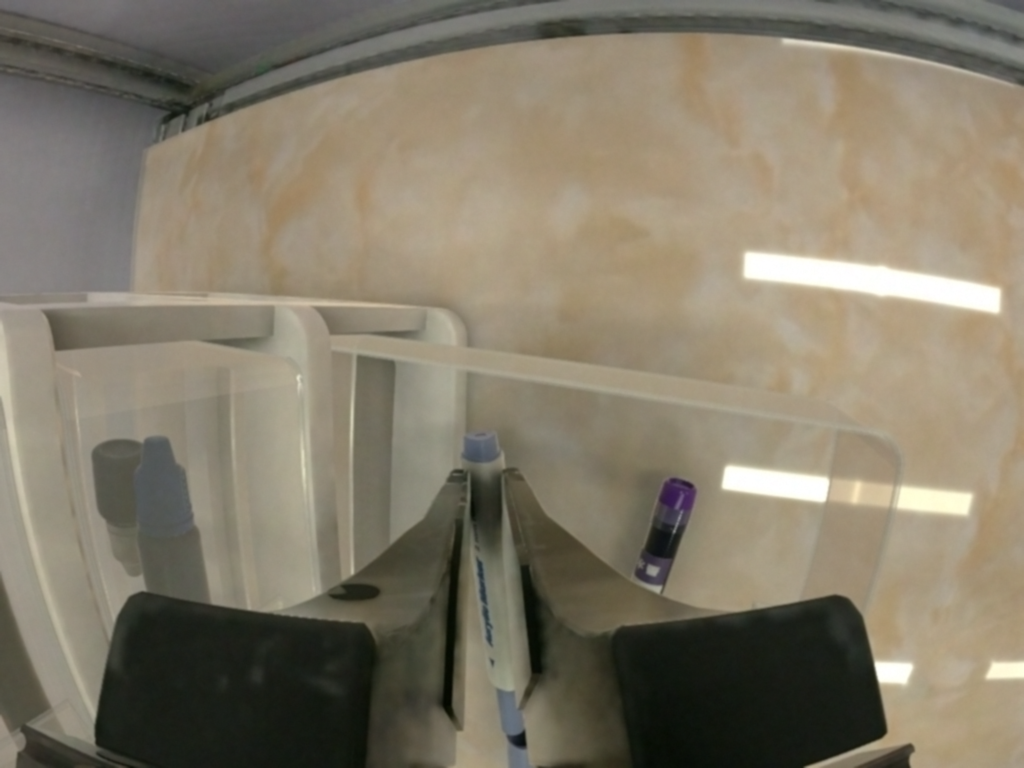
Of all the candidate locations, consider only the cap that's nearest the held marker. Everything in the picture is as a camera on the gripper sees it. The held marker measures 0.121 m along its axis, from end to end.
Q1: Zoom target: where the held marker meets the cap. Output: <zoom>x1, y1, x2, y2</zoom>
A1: <zoom>450, 648, 570, 768</zoom>
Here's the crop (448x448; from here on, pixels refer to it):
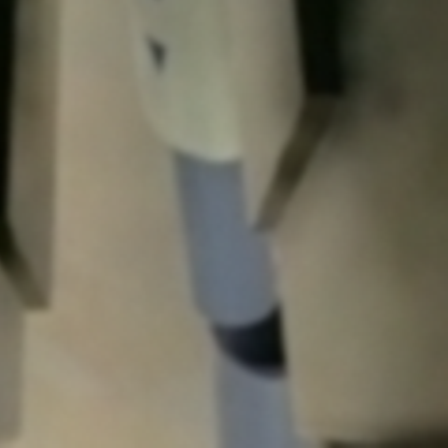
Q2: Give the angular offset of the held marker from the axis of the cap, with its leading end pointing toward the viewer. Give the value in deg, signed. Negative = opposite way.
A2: -5
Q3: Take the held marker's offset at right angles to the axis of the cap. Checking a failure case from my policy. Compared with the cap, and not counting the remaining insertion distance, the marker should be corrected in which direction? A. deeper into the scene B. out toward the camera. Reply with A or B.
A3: B
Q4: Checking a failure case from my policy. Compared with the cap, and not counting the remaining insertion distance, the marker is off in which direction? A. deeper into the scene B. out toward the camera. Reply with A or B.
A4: A
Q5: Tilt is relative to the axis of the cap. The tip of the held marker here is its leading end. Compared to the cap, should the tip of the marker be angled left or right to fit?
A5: Left.
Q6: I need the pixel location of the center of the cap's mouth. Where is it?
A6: [271, 335]
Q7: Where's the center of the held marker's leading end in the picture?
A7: [235, 293]
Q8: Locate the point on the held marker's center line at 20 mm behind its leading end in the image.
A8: [219, 170]
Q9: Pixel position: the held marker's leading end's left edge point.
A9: [191, 296]
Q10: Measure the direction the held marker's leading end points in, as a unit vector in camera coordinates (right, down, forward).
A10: [0.08, 0.98, 0.20]
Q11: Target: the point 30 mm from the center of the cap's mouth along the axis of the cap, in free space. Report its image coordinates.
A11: [267, 129]
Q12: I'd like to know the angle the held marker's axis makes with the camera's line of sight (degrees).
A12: 40
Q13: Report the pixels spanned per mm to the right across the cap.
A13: 9.7
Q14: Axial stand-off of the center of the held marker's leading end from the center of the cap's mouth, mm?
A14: 4.4 mm
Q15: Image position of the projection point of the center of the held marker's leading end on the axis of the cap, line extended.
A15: [271, 308]
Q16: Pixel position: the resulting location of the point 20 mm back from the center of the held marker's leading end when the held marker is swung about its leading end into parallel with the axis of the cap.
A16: [230, 157]
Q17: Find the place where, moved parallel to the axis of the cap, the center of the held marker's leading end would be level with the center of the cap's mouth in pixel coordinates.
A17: [236, 321]
